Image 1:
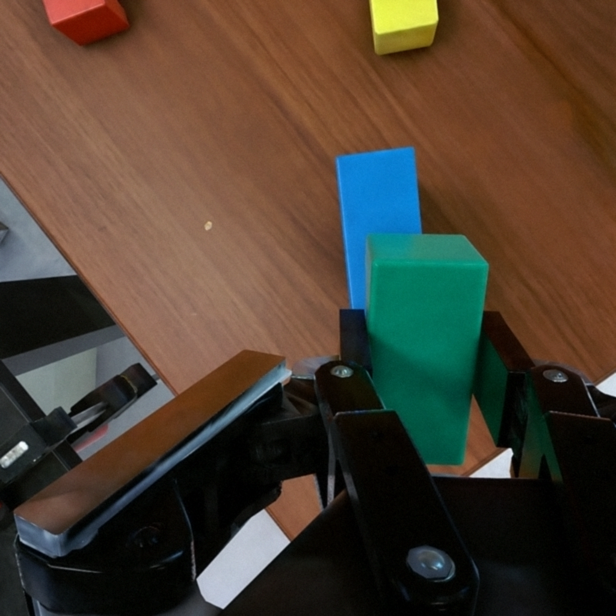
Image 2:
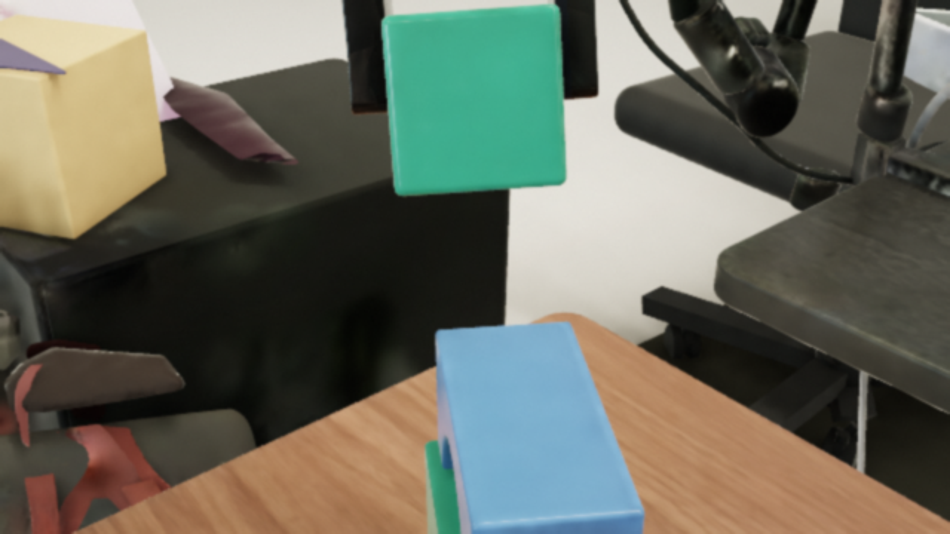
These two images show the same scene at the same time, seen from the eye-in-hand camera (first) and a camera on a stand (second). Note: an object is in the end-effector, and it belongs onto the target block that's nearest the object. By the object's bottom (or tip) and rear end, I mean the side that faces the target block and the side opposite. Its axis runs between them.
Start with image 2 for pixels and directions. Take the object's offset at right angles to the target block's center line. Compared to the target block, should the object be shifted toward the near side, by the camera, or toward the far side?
Toward the near side, 29.3 mm.
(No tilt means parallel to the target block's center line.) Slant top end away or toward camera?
toward
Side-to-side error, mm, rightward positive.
-9.5 mm
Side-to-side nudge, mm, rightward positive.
9.5 mm
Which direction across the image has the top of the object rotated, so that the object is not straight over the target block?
Left
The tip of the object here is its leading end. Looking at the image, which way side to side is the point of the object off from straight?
Right
